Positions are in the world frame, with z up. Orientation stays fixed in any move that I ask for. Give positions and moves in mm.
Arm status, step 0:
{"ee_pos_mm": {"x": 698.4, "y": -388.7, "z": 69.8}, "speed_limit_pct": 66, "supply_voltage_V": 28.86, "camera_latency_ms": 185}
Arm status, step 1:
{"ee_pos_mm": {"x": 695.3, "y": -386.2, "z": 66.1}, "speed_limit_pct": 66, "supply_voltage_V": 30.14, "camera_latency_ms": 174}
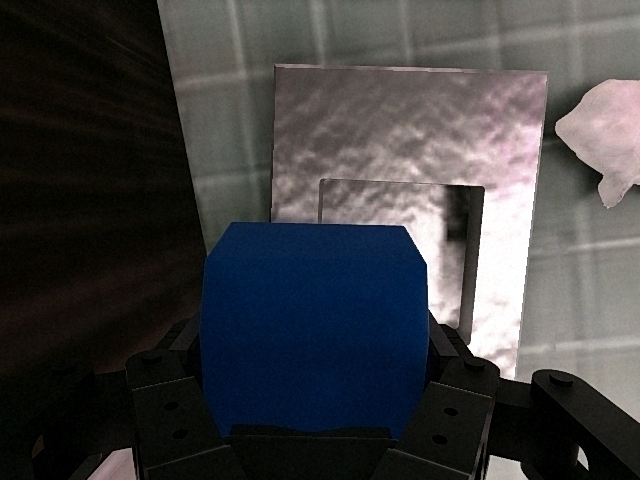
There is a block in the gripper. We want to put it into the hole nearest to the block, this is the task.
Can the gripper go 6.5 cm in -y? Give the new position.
{"x": 695.3, "y": -451.2, "z": 66.1}
